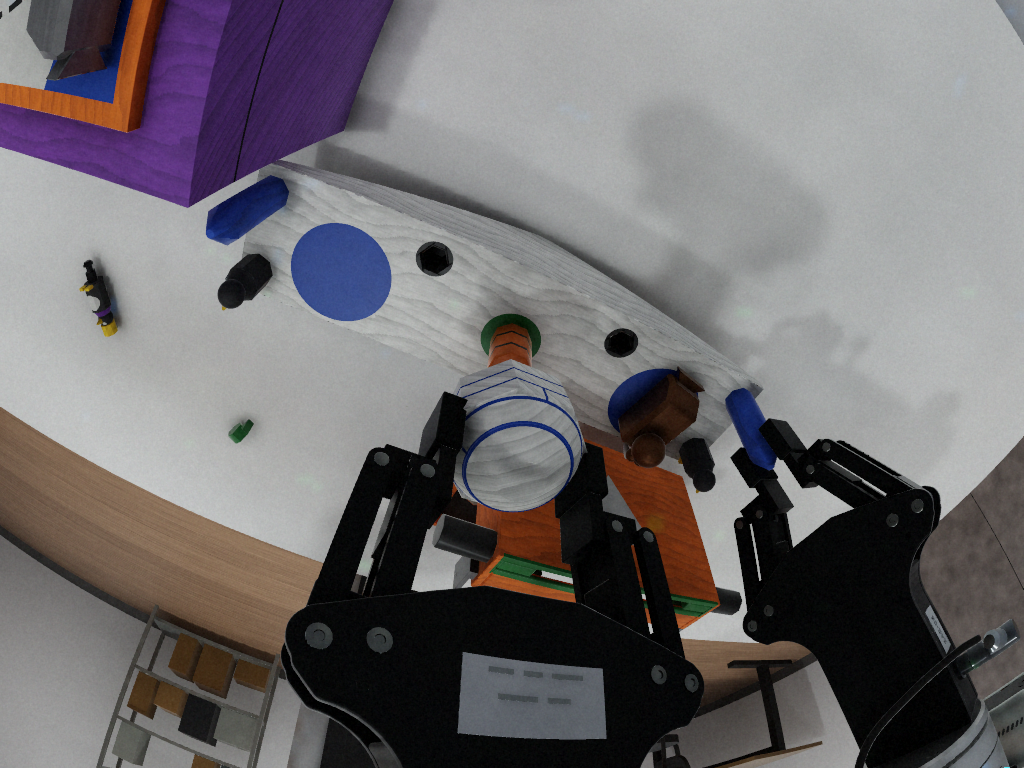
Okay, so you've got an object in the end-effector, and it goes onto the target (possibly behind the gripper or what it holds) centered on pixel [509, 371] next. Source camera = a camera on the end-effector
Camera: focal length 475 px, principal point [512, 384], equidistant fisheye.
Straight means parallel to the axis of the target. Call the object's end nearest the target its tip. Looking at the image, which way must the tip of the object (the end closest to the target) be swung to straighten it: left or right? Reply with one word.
right
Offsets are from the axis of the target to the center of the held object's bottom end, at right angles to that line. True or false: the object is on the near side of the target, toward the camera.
True
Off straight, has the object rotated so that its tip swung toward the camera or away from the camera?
Away from the camera
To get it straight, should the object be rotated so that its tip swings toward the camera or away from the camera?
Toward the camera
